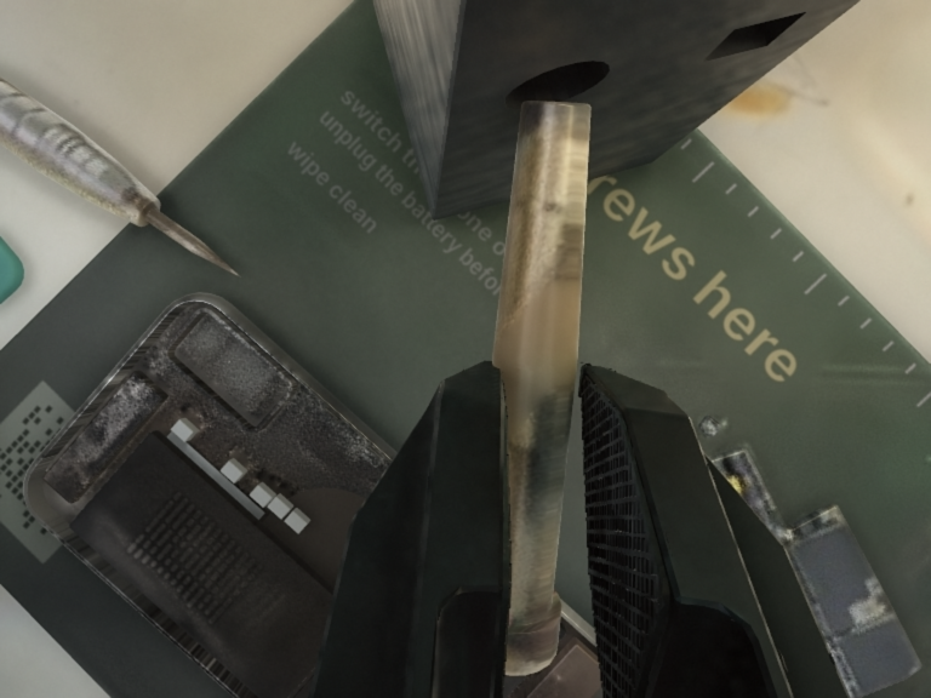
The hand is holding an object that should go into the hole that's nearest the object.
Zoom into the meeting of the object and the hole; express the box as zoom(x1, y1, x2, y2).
zoom(350, 0, 840, 490)
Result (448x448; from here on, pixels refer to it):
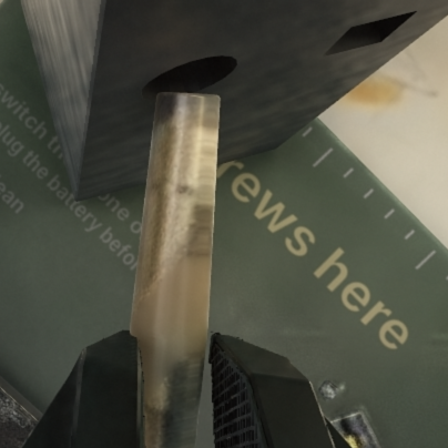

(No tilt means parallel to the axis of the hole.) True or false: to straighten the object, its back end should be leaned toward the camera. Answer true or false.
true

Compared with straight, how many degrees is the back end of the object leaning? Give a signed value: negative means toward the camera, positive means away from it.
+14°

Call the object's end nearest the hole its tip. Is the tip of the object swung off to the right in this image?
Yes.

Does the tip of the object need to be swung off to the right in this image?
No.

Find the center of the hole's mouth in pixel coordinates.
(188, 79)

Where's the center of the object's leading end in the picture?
(188, 93)

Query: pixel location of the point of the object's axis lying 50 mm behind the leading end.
(161, 408)

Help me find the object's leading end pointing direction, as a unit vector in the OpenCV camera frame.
[0.05, -0.95, -0.32]

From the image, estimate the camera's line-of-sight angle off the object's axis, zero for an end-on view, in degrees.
88 degrees

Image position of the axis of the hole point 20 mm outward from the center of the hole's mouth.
(224, 214)

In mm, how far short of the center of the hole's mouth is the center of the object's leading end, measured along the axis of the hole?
2 mm

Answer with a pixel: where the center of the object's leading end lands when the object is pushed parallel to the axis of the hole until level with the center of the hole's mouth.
(184, 80)

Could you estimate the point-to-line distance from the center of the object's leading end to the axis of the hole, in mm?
1 mm
